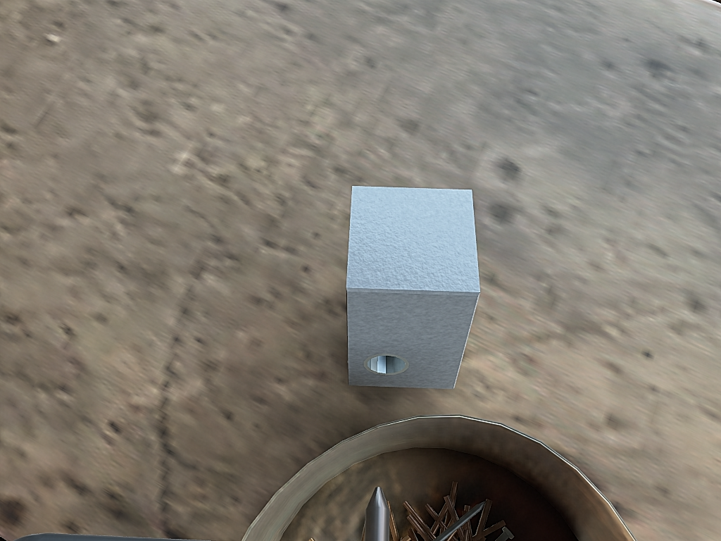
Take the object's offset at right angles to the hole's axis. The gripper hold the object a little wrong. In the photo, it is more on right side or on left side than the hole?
Left side

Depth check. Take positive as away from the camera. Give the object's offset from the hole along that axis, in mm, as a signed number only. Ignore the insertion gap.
-11

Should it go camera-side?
No.

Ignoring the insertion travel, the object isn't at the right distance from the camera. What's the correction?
Move it farther from the camera.
